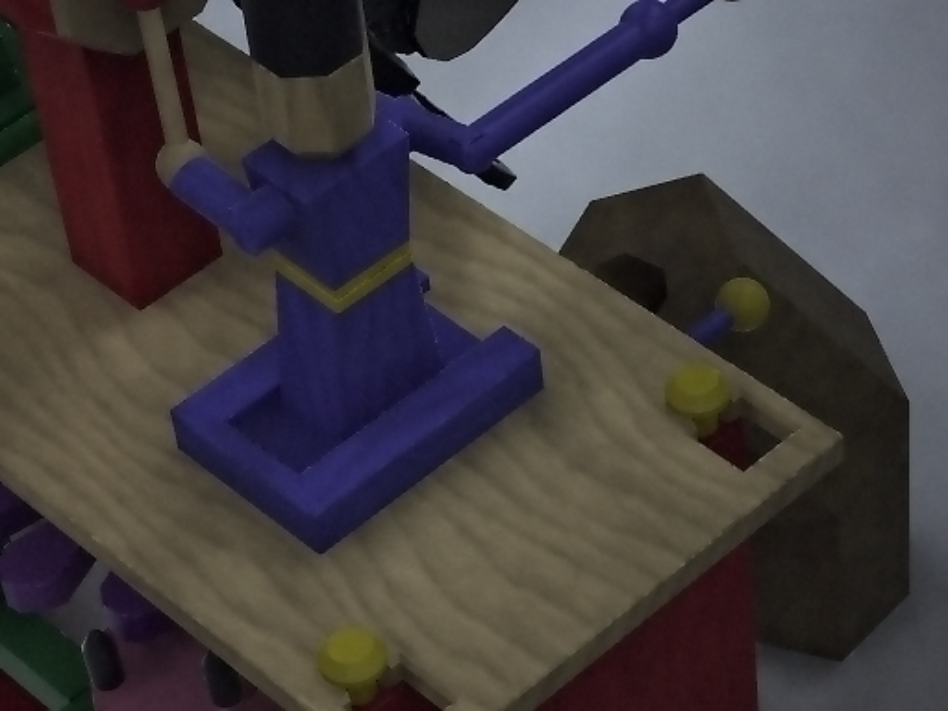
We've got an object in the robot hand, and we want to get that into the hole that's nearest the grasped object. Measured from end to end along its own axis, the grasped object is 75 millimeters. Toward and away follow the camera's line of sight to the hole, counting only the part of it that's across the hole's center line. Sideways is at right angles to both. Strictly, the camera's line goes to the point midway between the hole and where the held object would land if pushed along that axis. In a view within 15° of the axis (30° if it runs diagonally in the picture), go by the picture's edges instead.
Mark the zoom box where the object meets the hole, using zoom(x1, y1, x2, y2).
zoom(310, 50, 720, 460)
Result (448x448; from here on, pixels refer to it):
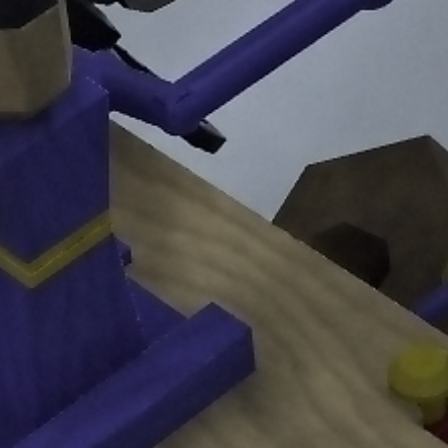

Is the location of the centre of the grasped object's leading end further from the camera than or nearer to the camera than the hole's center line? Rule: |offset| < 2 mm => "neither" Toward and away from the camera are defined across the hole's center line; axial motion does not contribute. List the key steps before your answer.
Leading end at x=220, y=146, hole at x=346, y=261
Gap along the axis ≈ 26.4 mm
Pushed straight in, it lands at x=330, y=235
Its miss has a component of 27.8 px further from the camera
Scale that way ≈ 4.57 px/mm
Offset = 27.8 / 4.57 = 6.1 mm
Final answer: Further

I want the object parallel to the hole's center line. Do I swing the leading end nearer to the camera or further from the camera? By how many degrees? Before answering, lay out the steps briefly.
If it were straight, the object would be seen about 51° from end-on
It's seen about 60° from end-on
Its rear end leans 60 - 51 = 9° further from the camera, so its leading end points nearer to the camera
Final answer: Further, 9 degrees

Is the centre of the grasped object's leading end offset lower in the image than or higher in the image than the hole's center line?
Higher

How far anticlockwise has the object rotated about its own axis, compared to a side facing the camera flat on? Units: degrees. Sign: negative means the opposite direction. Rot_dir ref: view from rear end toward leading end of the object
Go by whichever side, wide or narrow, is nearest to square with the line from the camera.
-7

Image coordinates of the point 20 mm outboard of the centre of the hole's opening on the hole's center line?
x=262, y=194

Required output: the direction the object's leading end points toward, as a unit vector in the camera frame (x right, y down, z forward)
[0.69, 0.51, 0.51]

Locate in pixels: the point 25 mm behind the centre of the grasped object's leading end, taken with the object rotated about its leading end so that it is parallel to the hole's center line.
x=108, y=56

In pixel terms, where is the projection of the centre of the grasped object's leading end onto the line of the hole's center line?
x=234, y=172
